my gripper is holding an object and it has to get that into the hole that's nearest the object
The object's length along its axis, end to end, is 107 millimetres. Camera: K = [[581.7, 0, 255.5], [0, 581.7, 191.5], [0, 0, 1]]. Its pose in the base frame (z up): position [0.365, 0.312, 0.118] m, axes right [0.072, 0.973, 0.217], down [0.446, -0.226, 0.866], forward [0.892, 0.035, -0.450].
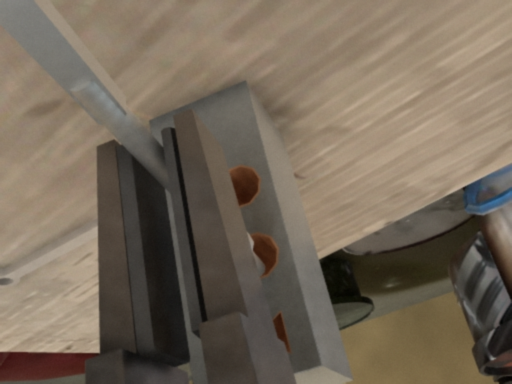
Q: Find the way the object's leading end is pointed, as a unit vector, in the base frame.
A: [0.96, 0.25, 0.12]
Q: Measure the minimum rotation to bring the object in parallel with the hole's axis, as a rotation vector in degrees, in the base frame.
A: [-2, 7, 1]
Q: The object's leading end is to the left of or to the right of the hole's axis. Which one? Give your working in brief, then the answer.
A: Leading end at x=257, y=269, hole at x=255, y=256
Gap along the axis ≈ 1.1 mm
Pushed straight in, it lands at x=258, y=270
Its miss has a component of 3.1 px to the right
Scale that way ≈ 3.36 px/mm
Offset = 3.1 / 3.36 = 0.9 mm
Final answer: Right
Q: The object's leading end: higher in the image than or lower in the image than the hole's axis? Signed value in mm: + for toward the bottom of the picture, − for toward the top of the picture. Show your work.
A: Leading end at x=257, y=269, hole at x=255, y=256
Gap along the axis ≈ 1.1 mm
Pushed straight in, it lands at x=258, y=270
Its miss has a component of 14.2 px toward the bottom of the picture
Scale that way ≈ 3.43 px/mm
Offset = 14.2 / 3.43 = 4.1 mm
Final answer: 4.1
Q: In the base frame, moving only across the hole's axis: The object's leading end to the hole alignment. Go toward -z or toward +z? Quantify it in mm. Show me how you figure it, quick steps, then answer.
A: Move to the right ≈ -0.9 mm, along [-0.27, 0.94, 0.23]
Move toward the bottom of the picture ≈ -4.1 mm, along [0.06, -0.22, 0.97]
z: -0.9 × 0.23 + -4.1 × 0.97 = -4.2 mm
Final answer: -z, 4.2 mm
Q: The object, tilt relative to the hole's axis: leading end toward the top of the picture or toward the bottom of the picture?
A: Down
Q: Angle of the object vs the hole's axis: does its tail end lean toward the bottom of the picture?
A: No
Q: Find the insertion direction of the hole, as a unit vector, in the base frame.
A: [0.96, 0.27, 0.00]
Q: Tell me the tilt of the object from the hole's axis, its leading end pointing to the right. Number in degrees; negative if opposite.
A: 1
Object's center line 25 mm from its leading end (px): x=222, y=231
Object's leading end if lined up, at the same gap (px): x=254, y=255
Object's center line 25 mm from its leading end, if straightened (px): x=223, y=243
